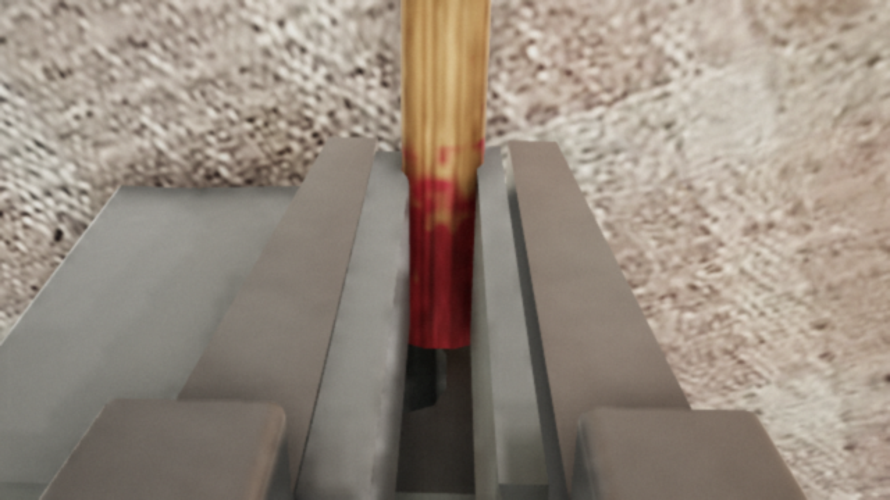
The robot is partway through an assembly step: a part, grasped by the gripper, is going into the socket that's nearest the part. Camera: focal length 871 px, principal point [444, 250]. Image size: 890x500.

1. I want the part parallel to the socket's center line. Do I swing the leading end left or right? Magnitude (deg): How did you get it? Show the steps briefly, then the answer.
Leading end at [439, 333]
20 mm back along its center line: [443, 129]
If it were straight, that would be at [440, 127]
The difference has a component of 3.0 px right
At about 12.92 px/mm, that's 3.0 / 12.92 = 0.2 mm
Its rear end leans asin(0.2 / 20) = 1° that way, so its leading end points left
=> 1° right
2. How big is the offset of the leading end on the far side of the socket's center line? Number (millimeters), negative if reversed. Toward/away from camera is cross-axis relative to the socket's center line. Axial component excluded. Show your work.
Leading end at [439, 333], socket at [383, 370]
Gap along the axis ≈ 2.8 mm
Pushed straight in, it lands at [439, 358]
Its miss has a component of 10.9 px away from the camera
Scale that way ≈ 7.0 px/mm
Offset = 10.9 / 7.0 = 1.6 mm
=> 1.6
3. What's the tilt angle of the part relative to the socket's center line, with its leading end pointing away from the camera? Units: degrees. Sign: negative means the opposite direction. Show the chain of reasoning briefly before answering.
Leading end at [439, 333]
20 mm back along its center line: [443, 129]
If it were straight, that would be at [440, 127]
The difference has a component of 2.6 px toward the camera
At about 5.21 px/mm, that's 2.6 / 5.21 = 0.5 mm
Its rear end leans asin(0.5 / 20) = 1° that way, so its leading end points away from the camera
=> 1
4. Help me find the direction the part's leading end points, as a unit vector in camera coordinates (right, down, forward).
[-0.02, 0.84, 0.54]
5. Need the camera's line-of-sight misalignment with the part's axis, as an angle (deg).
52
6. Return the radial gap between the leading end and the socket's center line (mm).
5.2
